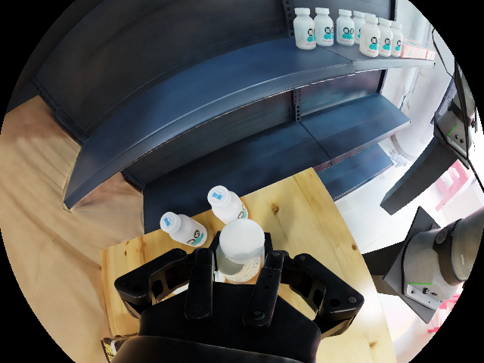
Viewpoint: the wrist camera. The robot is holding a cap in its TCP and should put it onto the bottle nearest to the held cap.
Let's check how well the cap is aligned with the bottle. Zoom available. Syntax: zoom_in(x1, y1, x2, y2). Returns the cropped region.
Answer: zoom_in(180, 180, 300, 300)
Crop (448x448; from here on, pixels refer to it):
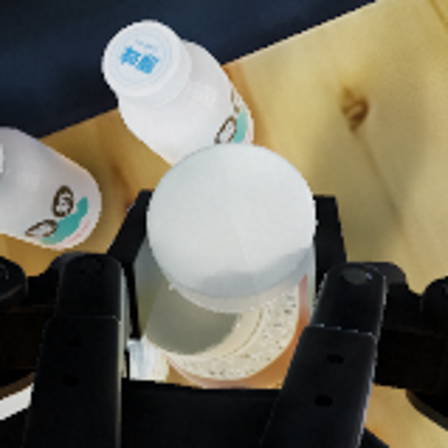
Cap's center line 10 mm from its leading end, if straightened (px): (225, 231)

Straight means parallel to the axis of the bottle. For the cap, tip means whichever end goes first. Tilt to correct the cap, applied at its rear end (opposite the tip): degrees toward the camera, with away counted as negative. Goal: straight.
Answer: -5°

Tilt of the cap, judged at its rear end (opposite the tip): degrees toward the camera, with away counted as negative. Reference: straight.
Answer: 5°
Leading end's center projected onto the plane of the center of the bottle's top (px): (244, 243)
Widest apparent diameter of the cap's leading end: 158 px
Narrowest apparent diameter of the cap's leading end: 146 px
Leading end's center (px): (235, 237)

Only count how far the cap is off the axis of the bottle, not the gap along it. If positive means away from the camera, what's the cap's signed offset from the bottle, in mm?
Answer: -9.3 mm

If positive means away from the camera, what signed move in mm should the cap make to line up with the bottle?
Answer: +9.3 mm
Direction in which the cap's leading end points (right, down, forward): [0.08, 0.63, 0.77]
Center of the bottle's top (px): (186, 298)

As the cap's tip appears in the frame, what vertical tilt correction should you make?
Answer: Tip tilted up

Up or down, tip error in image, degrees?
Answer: Down 12°

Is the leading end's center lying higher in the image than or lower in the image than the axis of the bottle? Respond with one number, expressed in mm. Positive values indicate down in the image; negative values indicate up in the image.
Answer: -19.1
